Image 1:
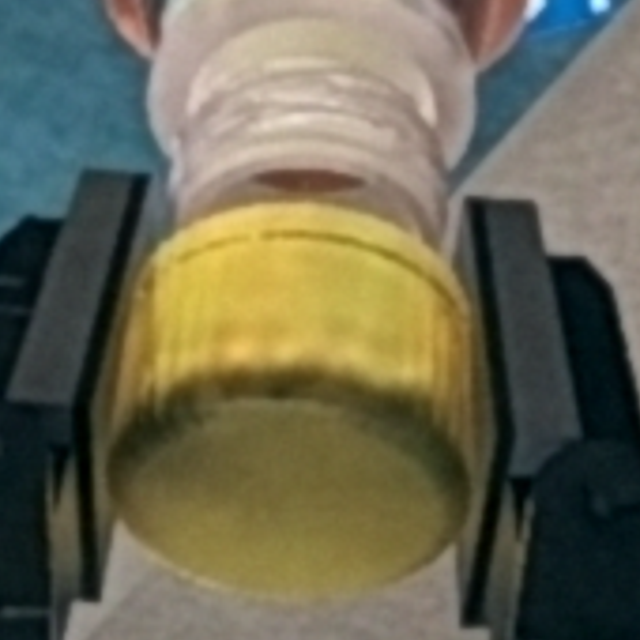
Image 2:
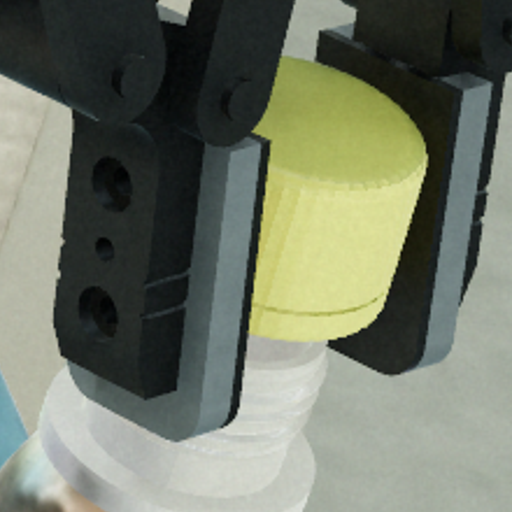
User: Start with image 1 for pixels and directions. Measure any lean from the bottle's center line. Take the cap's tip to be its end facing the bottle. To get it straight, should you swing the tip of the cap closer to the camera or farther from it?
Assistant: closer

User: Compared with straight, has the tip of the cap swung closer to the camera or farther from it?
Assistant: farther

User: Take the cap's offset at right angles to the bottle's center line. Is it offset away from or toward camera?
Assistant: Away
